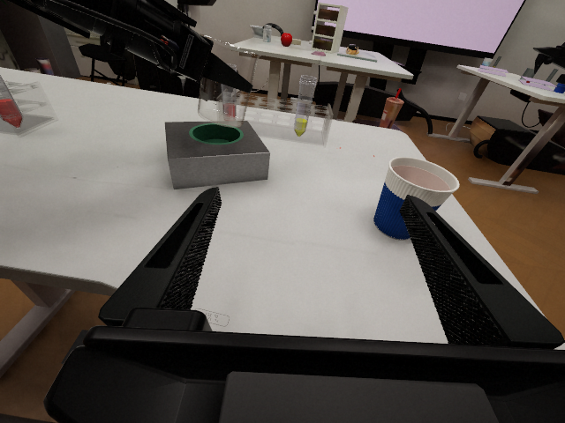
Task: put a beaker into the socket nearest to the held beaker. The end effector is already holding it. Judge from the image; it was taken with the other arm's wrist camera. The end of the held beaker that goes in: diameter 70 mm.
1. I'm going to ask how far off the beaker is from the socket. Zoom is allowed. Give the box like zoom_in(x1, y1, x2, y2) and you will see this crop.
zoom_in(100, 0, 280, 180)
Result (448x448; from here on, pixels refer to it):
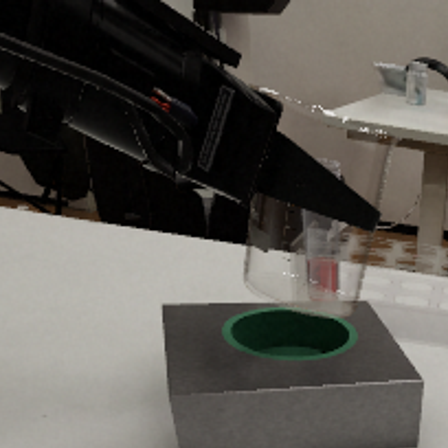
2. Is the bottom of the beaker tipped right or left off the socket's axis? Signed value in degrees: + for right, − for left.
-12
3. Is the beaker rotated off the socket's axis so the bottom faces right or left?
Left
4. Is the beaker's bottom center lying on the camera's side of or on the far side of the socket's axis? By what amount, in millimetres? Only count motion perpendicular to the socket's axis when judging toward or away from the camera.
Hard to tell from this view: probably between 8 mm to the camera's side and 7 mm to the far side. I'd look again from closer, or from another side.
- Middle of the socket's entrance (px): (291, 331)
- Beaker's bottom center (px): (300, 297)
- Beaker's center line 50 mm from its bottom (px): (315, 212)
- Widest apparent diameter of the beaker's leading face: 113 px
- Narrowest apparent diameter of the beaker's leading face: 30 px
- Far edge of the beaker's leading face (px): (298, 282)
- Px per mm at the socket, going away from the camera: 0.6
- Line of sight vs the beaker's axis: 74°
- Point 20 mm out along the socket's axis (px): (289, 300)
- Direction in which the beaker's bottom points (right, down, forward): [-0.30, 0.80, 0.52]
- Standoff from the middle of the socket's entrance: 21 mm
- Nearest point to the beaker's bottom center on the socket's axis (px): (289, 299)
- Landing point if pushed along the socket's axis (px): (301, 329)
